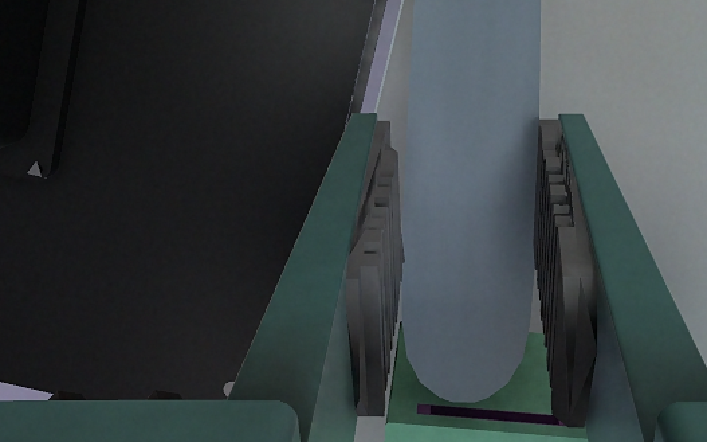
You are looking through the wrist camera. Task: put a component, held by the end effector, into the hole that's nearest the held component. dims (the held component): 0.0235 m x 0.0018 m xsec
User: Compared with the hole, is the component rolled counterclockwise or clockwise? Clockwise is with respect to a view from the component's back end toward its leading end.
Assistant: counterclockwise

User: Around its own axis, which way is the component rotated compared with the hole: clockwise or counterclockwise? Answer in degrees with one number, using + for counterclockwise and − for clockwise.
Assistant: 2

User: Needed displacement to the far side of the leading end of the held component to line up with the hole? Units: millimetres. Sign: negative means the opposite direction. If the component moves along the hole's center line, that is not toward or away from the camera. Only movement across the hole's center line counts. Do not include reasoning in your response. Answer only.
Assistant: 0.6

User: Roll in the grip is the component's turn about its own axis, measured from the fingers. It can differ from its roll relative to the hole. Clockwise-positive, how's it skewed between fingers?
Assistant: -2°

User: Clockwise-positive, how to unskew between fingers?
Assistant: +2°

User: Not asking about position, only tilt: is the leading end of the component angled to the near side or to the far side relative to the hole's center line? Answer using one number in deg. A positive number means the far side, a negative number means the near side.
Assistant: -7

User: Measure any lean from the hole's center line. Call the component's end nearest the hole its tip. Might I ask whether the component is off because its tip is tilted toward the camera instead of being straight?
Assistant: Yes

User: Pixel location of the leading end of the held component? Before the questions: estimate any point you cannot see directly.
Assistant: (463, 399)

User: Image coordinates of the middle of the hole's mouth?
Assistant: (494, 415)

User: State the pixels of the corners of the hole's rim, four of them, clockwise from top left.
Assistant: (430, 405), (558, 416), (559, 424), (430, 414)

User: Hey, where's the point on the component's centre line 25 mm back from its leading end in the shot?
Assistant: (467, 274)

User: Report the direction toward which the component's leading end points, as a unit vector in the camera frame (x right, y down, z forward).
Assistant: [-0.03, 0.96, 0.28]

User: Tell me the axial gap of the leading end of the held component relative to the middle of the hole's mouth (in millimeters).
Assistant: 3.0

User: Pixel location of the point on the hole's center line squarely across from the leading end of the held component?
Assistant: (496, 402)

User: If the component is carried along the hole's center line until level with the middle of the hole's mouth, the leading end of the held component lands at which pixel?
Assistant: (461, 412)
